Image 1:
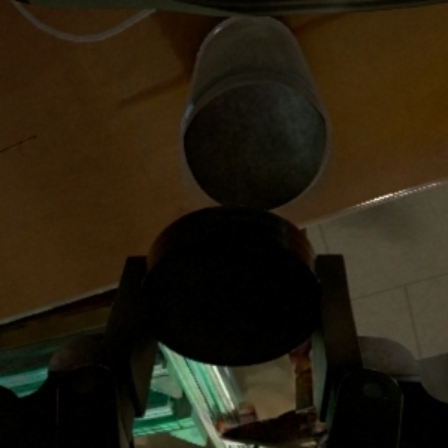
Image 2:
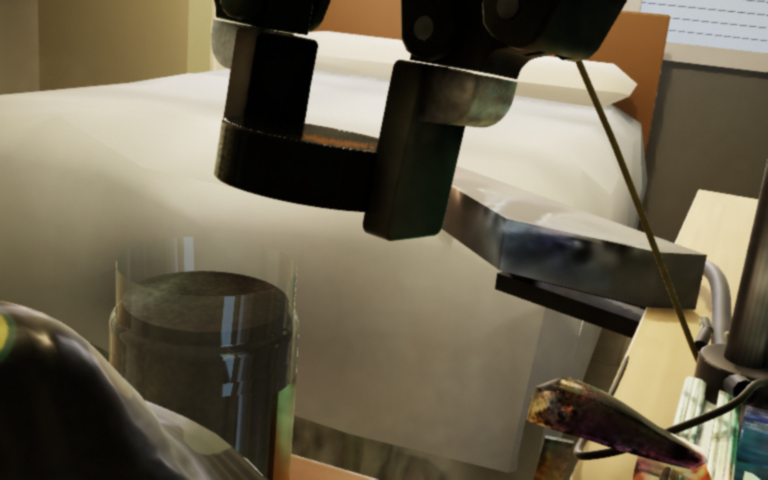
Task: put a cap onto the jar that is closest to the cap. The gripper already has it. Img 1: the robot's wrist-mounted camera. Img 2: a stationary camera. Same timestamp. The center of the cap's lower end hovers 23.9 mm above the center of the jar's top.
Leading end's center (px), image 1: (231, 275)
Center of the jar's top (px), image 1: (254, 151)
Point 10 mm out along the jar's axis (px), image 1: (256, 166)
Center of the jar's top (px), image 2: (207, 298)
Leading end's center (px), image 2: (310, 189)
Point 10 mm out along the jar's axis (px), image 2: (208, 256)
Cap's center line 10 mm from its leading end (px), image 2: (317, 146)
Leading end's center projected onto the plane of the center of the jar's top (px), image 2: (303, 285)
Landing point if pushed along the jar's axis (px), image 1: (231, 229)
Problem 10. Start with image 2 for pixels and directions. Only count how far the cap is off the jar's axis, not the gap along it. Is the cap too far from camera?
Yes
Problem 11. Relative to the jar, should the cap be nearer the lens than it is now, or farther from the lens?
Nearer
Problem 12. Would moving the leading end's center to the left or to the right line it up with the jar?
Left
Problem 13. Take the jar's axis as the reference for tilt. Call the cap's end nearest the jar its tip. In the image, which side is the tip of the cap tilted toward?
Left
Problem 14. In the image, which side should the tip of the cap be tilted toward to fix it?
Right
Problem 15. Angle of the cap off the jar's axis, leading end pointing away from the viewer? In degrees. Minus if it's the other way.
-5
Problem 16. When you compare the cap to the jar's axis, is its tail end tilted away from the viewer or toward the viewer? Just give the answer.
Away
